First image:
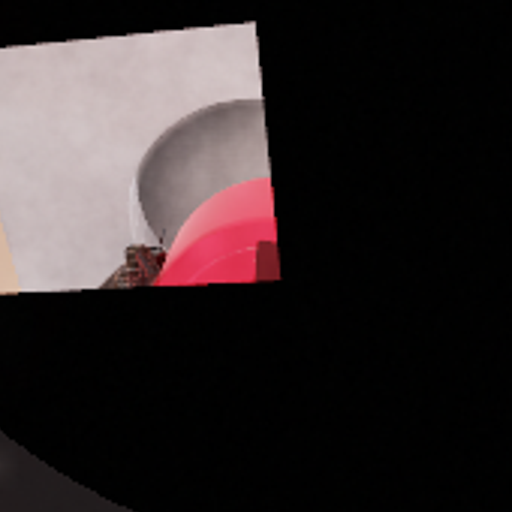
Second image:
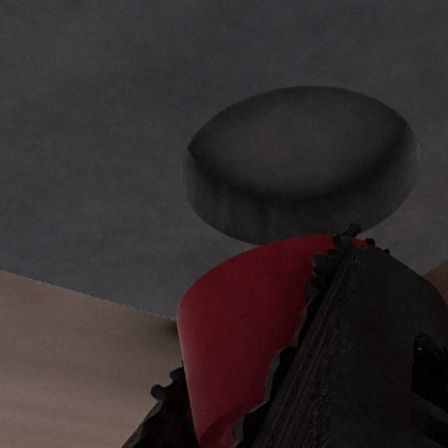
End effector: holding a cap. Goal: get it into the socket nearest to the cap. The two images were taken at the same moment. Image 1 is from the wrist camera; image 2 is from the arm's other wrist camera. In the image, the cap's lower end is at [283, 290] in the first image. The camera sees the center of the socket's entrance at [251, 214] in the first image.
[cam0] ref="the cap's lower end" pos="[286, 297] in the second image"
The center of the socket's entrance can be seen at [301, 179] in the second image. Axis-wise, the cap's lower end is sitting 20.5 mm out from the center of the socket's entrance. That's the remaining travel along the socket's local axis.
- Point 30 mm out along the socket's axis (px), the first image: [252, 321]
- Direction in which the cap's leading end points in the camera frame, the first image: [0.20, -0.18, 0.96]
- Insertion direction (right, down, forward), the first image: [0.11, -0.33, 0.94]
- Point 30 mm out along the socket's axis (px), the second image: [319, 348]
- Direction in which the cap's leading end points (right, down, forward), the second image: [-0.24, -0.84, 0.48]
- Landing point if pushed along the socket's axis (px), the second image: [278, 188]
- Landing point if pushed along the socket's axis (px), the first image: [278, 221]

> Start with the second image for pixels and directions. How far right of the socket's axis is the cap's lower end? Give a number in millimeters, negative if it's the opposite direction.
-4

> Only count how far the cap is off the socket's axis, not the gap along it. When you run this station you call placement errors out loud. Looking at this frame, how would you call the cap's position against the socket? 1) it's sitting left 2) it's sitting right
1

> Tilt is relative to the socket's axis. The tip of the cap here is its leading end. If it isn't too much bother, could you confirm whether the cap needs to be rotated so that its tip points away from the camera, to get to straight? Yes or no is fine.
Yes

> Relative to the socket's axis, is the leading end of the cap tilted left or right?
Left

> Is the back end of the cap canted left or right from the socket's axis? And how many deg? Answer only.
Right, 9 degrees

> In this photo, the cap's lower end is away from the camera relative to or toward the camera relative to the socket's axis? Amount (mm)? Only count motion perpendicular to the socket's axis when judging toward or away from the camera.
Away, 2 mm

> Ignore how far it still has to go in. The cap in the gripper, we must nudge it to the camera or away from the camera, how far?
To the camera, 2 mm.

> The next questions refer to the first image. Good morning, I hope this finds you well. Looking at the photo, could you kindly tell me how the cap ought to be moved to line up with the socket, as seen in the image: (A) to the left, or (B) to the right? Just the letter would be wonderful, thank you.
A

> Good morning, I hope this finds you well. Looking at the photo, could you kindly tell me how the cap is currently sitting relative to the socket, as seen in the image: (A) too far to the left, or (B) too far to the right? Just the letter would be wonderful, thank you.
B
